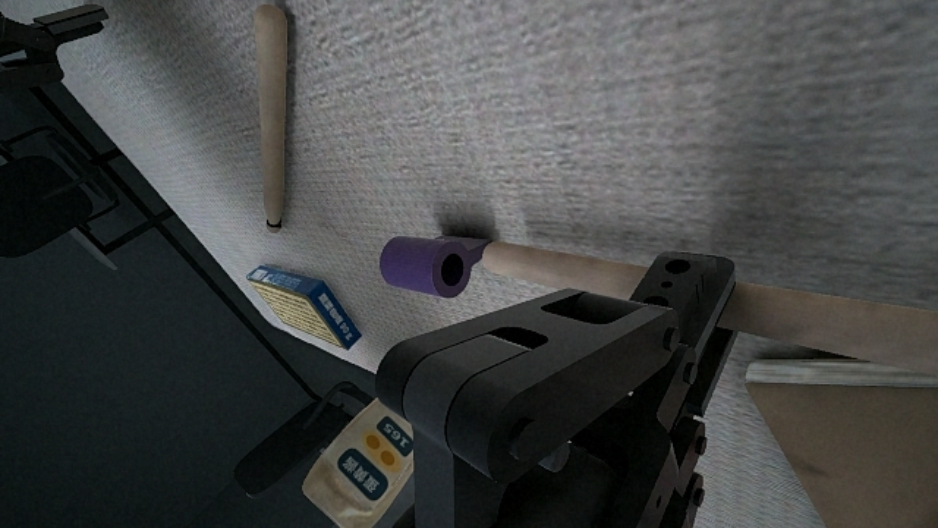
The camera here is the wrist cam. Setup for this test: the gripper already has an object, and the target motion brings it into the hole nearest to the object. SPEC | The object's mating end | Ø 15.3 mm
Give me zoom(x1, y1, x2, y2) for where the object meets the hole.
zoom(410, 140, 610, 340)
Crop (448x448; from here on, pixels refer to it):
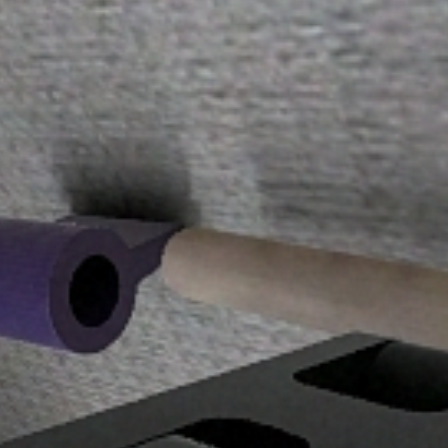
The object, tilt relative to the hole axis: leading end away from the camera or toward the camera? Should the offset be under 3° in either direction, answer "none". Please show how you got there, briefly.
Leading end at (177, 259)
50 mm back along its center line: (386, 297)
If it were straight, that would be at (398, 285)
The difference has a component of 9.4 px toward the camera
At about 2.55 px/mm, that's 9.4 / 2.55 = 3.7 mm
Its back end leans asin(3.7 / 50) = 4° that way, so its leading end points away from the camera
So: away
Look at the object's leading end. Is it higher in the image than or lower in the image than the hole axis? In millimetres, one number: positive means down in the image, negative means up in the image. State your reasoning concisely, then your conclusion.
Leading end at (177, 259), hole at (95, 291)
Gap along the axis ≈ 19.9 mm
Pushed straight in, it lands at (108, 251)
Its miss has a component of 41.6 px up in the image
Scale that way ≈ 4.43 px/mm
Offset = 41.6 / 4.43 = 9.4 mm
So: -9.4
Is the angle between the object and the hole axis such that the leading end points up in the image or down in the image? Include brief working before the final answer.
Leading end at (177, 259)
50 mm back along its center line: (386, 297)
If it were straight, that would be at (398, 285)
The difference has a component of 14.0 px down in the image
At about 5.68 px/mm, that's 14.0 / 5.68 = 2.5 mm
Its back end leans asin(2.5 / 50) = 3° that way, so its leading end points up in the image
So: up
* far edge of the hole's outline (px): (119, 293)
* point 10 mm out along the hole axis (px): (128, 296)
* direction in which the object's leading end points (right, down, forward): [-0.69, -0.15, 0.71]
